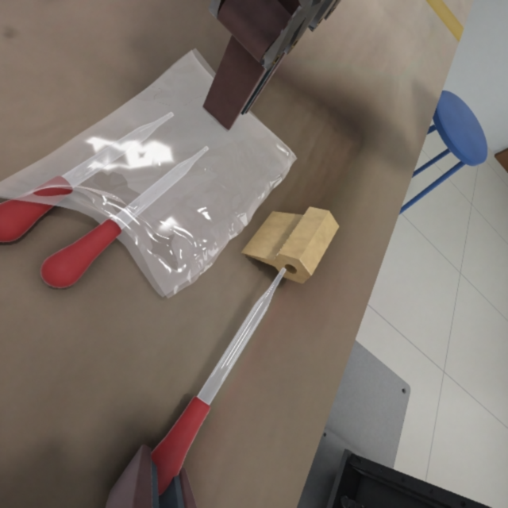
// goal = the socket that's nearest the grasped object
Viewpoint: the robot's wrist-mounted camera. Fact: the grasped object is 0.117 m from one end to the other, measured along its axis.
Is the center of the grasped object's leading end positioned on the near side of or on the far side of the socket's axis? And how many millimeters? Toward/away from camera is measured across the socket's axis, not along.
2.2 mm to the far side
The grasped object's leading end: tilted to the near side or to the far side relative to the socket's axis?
near side
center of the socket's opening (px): (290, 268)
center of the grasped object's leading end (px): (284, 269)
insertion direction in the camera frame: [0.51, -0.69, 0.51]
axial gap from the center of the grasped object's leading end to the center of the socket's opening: 1.0 mm
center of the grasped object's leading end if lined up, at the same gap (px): (289, 270)
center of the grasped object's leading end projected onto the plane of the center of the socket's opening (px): (285, 267)
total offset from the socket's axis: 3.8 mm
